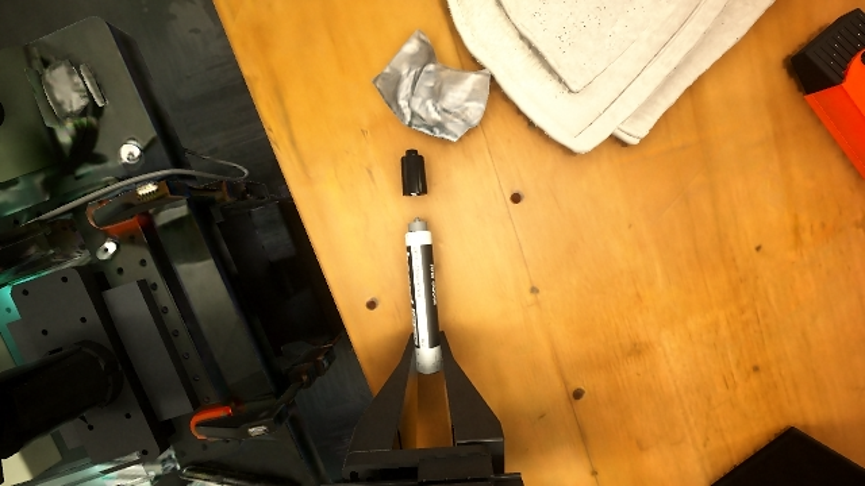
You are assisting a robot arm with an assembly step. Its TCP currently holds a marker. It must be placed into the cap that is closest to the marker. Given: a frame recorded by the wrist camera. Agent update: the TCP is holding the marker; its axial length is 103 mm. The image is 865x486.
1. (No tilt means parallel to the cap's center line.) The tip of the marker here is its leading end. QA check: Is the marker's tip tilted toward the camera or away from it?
The tip is tilted 8.4° away from the camera.
